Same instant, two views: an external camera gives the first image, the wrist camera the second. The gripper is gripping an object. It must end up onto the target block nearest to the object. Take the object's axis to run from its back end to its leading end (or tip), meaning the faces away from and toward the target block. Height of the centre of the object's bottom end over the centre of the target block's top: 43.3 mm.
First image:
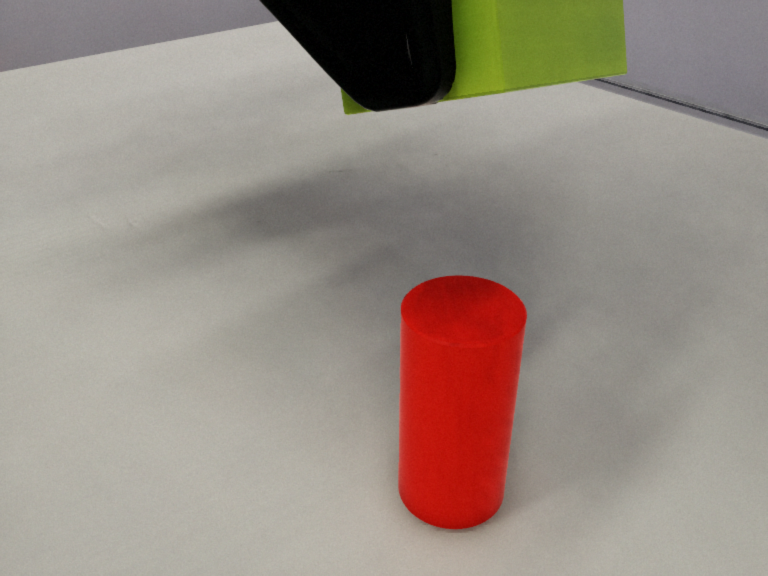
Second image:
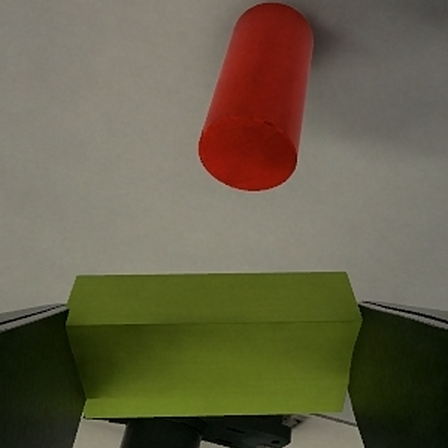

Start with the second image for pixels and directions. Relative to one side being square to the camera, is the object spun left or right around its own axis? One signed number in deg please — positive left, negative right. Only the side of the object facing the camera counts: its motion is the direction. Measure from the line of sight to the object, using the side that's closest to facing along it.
1
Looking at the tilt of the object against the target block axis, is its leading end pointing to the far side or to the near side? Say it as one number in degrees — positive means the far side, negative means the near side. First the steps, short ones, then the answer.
If it were straight, the object would be seen about 63° from end-on
It's seen about 45° from end-on
Its back end leans 63 - 45 = 18° to the near side, so its leading end points to the far side
Answer: 18
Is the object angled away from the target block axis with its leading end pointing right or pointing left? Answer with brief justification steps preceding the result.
Leading end at (213, 321)
10 mm back along its center line: (213, 360)
If it were straight, that would be at (203, 368)
The difference has a component of 8.2 px right
At about 5.36 px/mm, that's 8.2 / 5.36 = 1.5 mm
Its back end leans asin(1.5 / 10) = 9° that way, so its leading end points left
Answer: left
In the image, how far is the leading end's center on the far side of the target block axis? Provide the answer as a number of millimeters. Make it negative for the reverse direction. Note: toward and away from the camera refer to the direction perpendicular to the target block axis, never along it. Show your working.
The second image: leading end at (213, 321), target block at (246, 157)
The first image: leading end at (500, 92), target block at (463, 307)
Let g be the gap along the axis, d the offset away from the second image's camera, and s the offset to the right in the second image
s ≈ 0.6 mm
In the second image it looks 33.0 mm out along the axis: 0.7 g + 0.72 d = 33.0
In the first image it looks 34.8 mm out along the axis: 0.83 g - 0.32 d + 0.47 s = 34.8
Solving: g = 43.1 mm, d = 3.9 mm
Answer: 3.9
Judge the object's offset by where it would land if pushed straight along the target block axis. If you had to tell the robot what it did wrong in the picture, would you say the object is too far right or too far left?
I'd say it's too far right.
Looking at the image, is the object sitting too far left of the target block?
No
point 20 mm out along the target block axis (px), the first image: (469, 216)
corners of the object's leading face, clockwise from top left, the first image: (343, 115), (497, 92), (628, 74), (504, 93)
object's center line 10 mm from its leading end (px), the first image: (493, 27)
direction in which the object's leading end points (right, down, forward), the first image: [0.14, 0.96, 0.24]
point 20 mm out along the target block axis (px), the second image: (232, 220)
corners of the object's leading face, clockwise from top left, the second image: (75, 274), (347, 270), (330, 361), (96, 366)
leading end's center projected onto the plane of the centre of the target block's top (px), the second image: (246, 169)
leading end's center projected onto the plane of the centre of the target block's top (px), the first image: (481, 313)
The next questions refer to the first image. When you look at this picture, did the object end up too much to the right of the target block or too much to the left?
right
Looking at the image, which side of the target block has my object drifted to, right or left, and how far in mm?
Right, 3.5 mm
